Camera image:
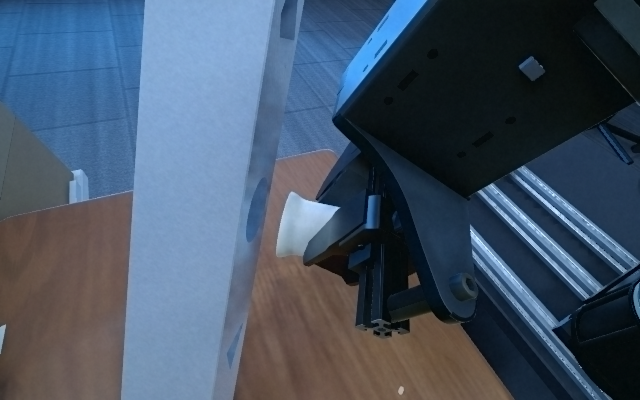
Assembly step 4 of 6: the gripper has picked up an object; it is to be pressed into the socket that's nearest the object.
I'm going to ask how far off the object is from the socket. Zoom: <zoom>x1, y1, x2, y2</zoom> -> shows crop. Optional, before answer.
<zoom>190, 150, 330, 290</zoom>
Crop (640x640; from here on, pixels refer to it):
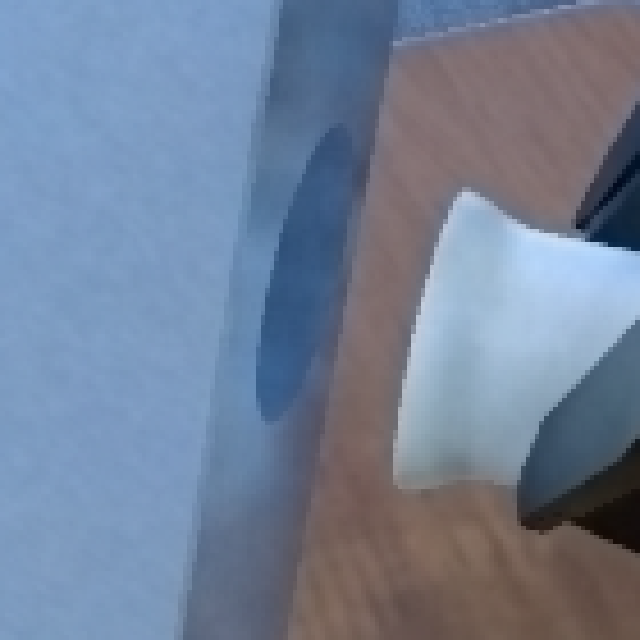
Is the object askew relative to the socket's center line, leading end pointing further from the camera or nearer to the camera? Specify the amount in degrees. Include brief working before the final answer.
If it were straight, the object would be seen about 84° from end-on
It's seen about 83° from end-on
Its tail end leans 84 - 83 = 1° nearer to the camera, so its leading end points further from the camera
Answer: further, 1 degree
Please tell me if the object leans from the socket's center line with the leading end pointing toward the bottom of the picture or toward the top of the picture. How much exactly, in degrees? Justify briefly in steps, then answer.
Leading end at (433, 338)
10 mm back along its center line: (532, 358)
If it were straight, that would be at (532, 360)
The difference has a component of 1.8 px toward the top of the picture
At about 10.2 px/mm, that's 1.8 / 10.2 = 0.2 mm
Its tail end leans asin(0.2 / 10) = 1° that way, so its leading end points toward the bottom of the picture
Answer: down, 1 degree
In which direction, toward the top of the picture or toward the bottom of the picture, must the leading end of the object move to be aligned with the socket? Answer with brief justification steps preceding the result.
Leading end at (433, 338), socket at (309, 273)
Gap along the axis ≈ 14.3 mm
Pushed straight in, it lands at (292, 306)
Its miss has a component of 35.7 px toward the bottom of the picture
Scale that way ≈ 10.01 px/mm
Offset = 35.7 / 10.01 = 3.6 mm
Answer: up
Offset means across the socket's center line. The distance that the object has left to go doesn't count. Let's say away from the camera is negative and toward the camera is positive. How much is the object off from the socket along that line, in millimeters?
+3.6 mm
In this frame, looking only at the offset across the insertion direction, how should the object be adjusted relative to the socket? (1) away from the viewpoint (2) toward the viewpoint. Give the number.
1
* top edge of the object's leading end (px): (465, 191)
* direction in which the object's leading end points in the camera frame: [-0.98, -0.20, 0.02]
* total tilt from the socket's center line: 1 degree
